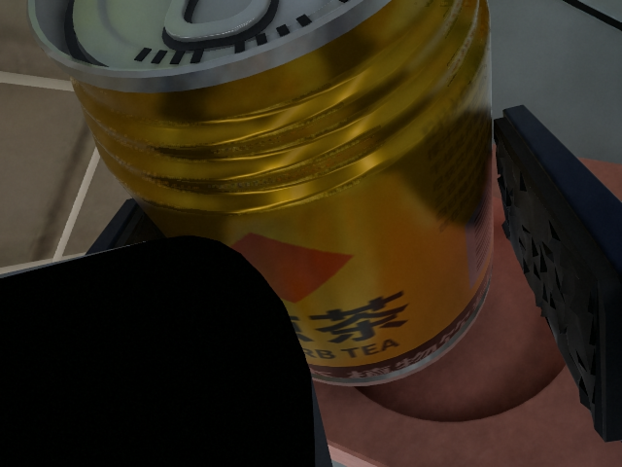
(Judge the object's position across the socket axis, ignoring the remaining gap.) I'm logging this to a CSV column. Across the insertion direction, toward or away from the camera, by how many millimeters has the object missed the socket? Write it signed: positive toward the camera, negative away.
-6.3
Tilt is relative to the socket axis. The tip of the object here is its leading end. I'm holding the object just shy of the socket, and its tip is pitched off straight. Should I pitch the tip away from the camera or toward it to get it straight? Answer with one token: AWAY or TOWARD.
TOWARD
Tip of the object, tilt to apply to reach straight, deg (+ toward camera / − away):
2.0°
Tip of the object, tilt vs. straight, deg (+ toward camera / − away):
-2.0°
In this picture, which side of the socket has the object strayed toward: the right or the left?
It has strayed toward the left.
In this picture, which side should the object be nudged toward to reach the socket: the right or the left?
It should be nudged toward the right.
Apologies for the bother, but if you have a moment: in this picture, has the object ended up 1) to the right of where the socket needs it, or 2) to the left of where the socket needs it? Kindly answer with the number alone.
2
